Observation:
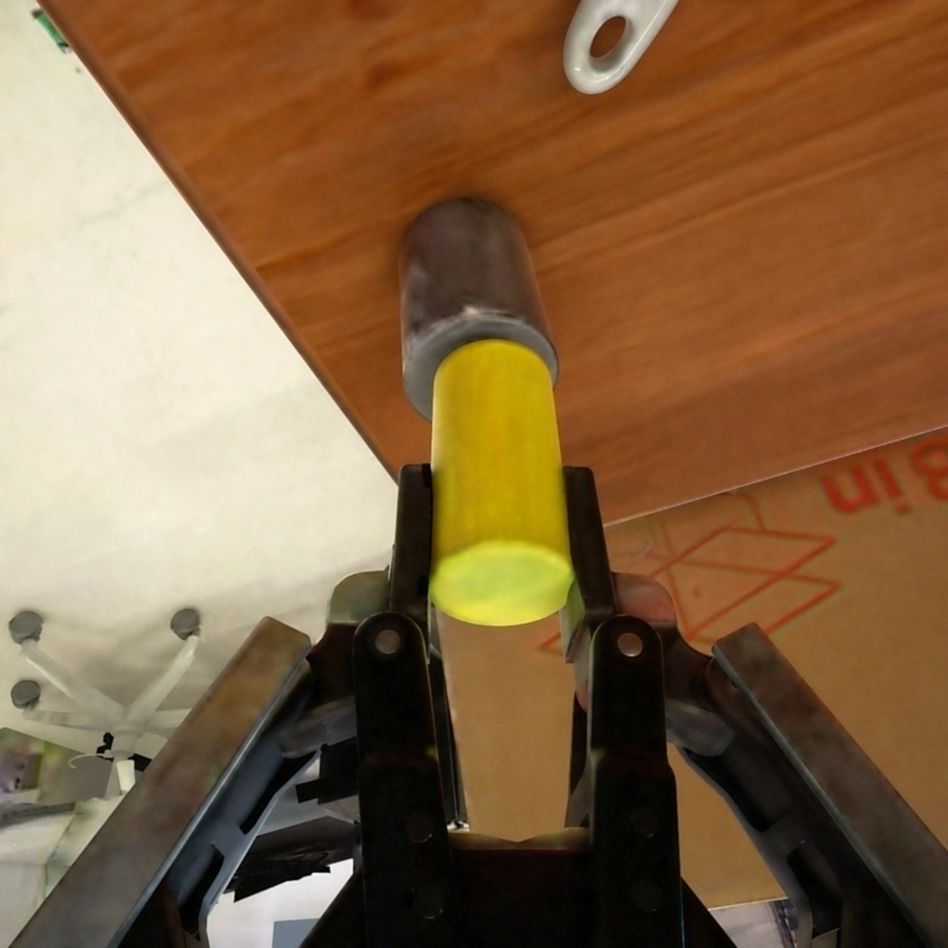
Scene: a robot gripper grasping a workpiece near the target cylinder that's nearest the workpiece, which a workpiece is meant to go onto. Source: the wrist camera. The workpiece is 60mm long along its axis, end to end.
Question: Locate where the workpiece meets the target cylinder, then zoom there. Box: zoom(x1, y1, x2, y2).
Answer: zoom(130, 270, 710, 850)
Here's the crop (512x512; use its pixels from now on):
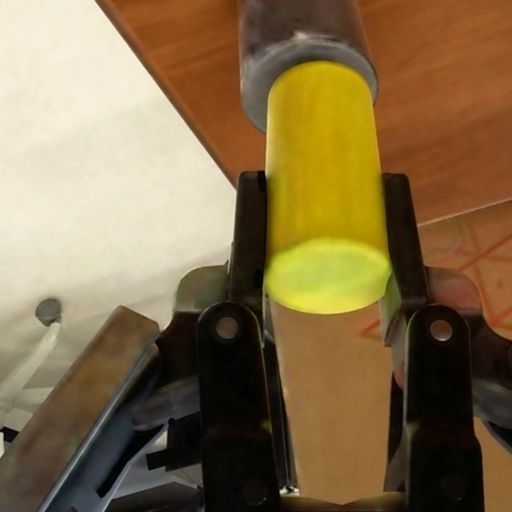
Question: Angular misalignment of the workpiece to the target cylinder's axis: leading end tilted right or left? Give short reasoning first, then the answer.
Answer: Leading end at (319, 100)
50 mm back along its center line: (326, 244)
If it were straight, that would be at (343, 241)
The difference has a component of 17.7 px left
At about 4.27 px/mm, that's 17.7 / 4.27 = 4.1 mm
Its tail end leans asin(4.1 / 50) = 5° that way, so its leading end points right
So: right
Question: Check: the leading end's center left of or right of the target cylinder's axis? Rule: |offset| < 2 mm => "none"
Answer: right
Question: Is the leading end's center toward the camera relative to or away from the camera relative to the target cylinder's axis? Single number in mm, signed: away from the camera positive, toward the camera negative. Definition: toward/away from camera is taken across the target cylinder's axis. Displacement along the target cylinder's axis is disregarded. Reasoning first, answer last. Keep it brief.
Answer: Leading end at (319, 100), target cylinder at (310, 97)
Gap along the axis ≈ 12.1 mm
Pushed straight on, it lands at (315, 73)
Its miss has a component of 22.1 px toward the camera
Scale that way ≈ 2.52 px/mm
Offset = 22.1 / 2.52 = 8.8 mm
So: -8.8
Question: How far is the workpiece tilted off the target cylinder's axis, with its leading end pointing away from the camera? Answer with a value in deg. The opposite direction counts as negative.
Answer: 0
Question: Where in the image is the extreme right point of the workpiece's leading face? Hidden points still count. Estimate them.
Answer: (371, 94)
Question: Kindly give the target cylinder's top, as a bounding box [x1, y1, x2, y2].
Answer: [240, 39, 379, 145]
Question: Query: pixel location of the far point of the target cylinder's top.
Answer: (318, 145)
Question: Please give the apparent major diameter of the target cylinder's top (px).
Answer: 139 px
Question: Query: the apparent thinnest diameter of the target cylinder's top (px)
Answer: 106 px
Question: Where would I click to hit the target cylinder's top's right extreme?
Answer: (379, 85)
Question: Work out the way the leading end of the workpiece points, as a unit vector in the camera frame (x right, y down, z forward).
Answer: [-0.01, -0.76, 0.65]
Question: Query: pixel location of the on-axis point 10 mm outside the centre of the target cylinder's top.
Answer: (314, 118)
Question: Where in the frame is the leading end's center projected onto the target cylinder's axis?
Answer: (314, 123)
